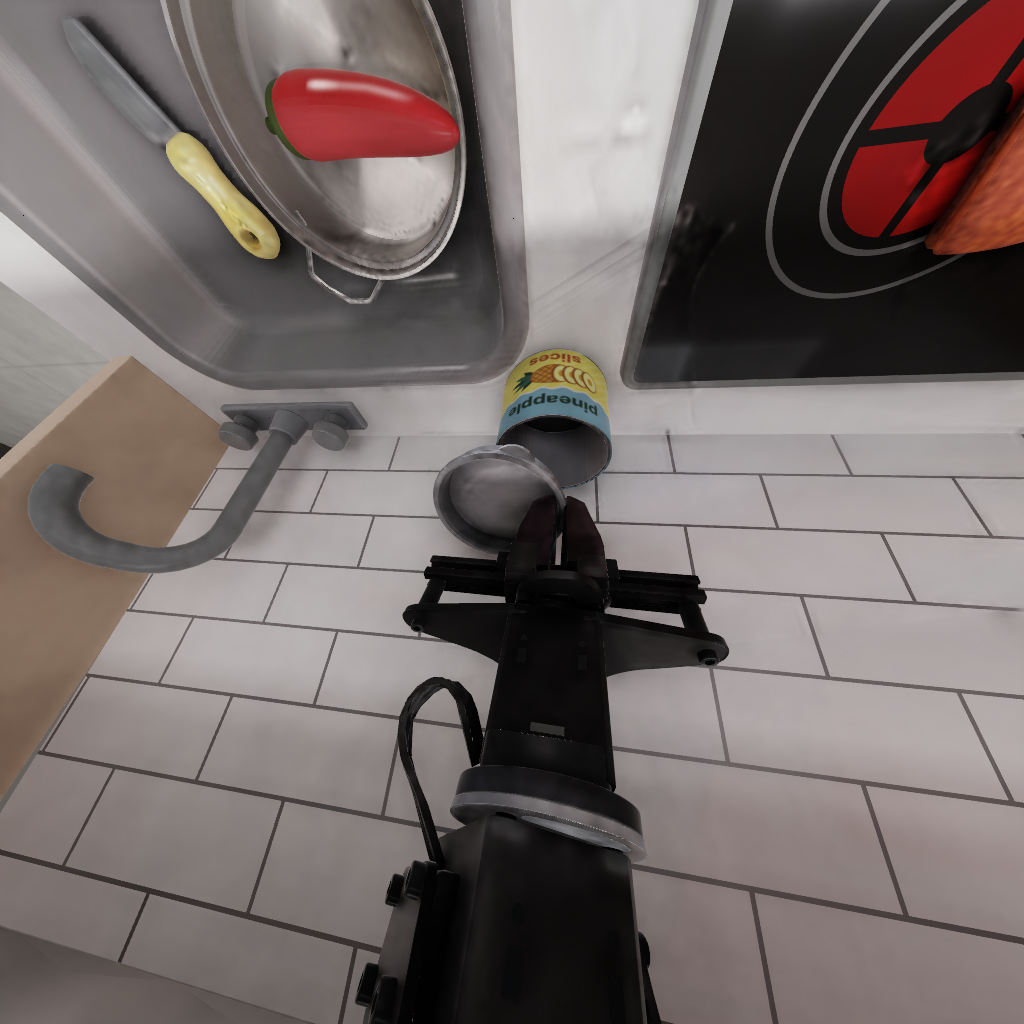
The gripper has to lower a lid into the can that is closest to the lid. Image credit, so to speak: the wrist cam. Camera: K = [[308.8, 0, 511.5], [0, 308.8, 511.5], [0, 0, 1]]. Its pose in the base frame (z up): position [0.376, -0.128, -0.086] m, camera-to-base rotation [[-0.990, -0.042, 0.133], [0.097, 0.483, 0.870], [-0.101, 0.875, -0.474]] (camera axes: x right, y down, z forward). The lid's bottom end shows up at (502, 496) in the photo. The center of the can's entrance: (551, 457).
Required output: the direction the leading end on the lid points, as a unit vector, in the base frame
[-0.05, 0.33, -0.94]
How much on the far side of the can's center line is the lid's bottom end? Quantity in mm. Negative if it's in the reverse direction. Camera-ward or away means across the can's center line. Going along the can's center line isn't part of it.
-3
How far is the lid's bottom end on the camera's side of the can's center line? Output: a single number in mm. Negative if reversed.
+3
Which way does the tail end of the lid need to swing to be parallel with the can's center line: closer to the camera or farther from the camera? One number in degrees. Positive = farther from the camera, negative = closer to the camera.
+19
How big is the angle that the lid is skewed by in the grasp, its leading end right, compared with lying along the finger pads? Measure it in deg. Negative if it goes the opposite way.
+1
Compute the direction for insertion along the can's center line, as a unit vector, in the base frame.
[0.00, 0.00, -1.00]
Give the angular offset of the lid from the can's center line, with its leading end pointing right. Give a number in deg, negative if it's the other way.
+5
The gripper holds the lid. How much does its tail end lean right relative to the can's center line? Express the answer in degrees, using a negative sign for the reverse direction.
-5
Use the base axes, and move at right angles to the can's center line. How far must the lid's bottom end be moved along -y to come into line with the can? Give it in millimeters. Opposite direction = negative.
-5
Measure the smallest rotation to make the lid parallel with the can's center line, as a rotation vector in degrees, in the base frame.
[-19, -3, 0]
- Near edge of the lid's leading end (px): (505, 445)
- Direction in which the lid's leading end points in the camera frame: [0.17, -0.66, 0.73]
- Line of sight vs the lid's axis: 41 degrees
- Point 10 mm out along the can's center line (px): (550, 472)
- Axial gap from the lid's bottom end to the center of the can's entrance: 29 mm
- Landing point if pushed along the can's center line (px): (508, 451)
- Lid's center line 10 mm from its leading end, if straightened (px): (500, 513)
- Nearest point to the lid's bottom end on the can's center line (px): (549, 503)
